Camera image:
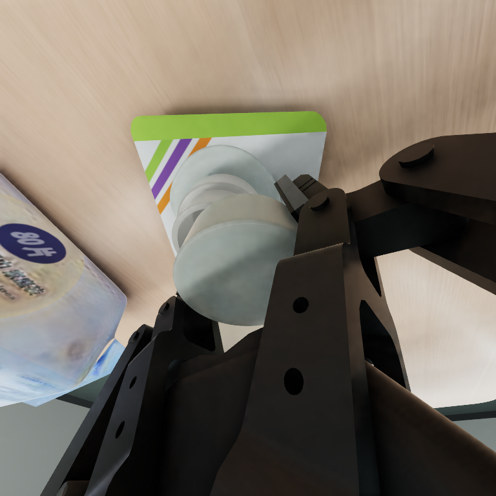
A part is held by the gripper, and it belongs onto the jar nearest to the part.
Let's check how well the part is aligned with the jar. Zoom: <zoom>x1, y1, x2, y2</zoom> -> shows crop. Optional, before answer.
<zoom>150, 60, 450, 360</zoom>
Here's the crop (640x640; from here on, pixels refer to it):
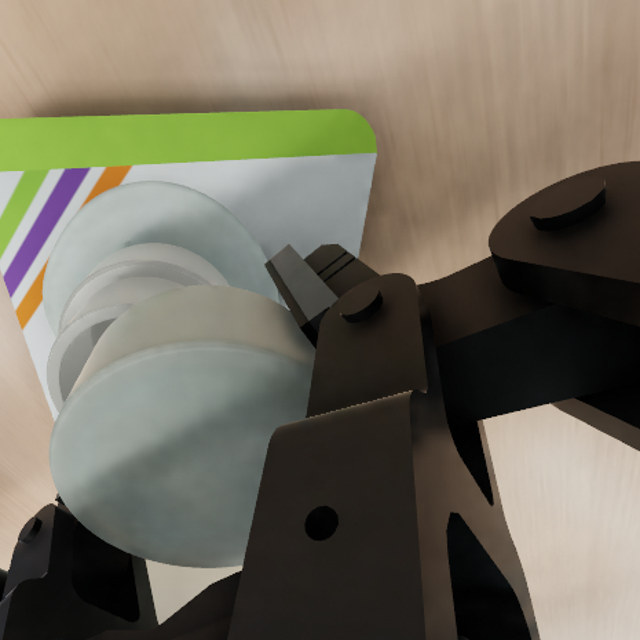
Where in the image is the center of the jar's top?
[141, 394]
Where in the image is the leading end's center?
[208, 404]
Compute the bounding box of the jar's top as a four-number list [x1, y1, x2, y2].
[45, 302, 235, 462]
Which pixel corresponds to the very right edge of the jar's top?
[233, 408]
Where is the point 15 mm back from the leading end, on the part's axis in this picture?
[208, 451]
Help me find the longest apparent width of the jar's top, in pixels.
192
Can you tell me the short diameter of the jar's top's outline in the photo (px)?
154
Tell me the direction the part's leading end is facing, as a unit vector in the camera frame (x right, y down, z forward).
[0.00, -0.58, 0.81]
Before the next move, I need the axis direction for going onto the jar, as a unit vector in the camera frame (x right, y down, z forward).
[0.01, -0.57, 0.82]
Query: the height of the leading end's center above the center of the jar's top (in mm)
5.6
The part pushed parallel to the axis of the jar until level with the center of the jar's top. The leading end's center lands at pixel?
[208, 390]
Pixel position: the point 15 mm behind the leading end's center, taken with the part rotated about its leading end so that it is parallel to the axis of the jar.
[207, 451]
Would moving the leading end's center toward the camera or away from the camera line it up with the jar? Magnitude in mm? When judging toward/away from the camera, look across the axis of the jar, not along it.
4.0 mm away
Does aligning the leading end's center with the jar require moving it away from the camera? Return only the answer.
Yes
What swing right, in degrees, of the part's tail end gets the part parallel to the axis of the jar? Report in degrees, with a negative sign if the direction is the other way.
-1.0
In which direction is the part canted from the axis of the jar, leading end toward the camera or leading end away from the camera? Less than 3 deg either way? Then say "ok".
ok
